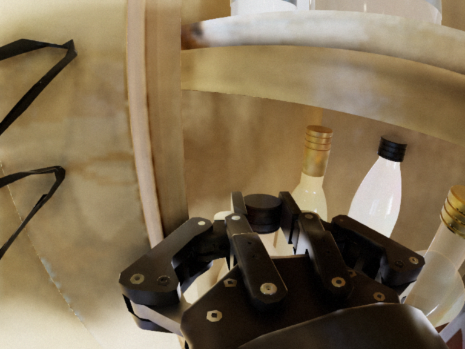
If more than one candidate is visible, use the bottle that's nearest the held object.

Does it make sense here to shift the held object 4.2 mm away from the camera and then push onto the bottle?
Not yet. Tilt the held object's back end 10 degrees toward the camera, pivoting on its lower end. Then make that move, and guide it straight on.
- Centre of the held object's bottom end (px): x=259, y=224
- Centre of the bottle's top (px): x=258, y=229
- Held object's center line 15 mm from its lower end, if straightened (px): x=261, y=207
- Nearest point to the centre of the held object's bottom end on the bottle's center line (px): x=259, y=221
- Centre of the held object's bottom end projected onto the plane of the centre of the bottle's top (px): x=259, y=232
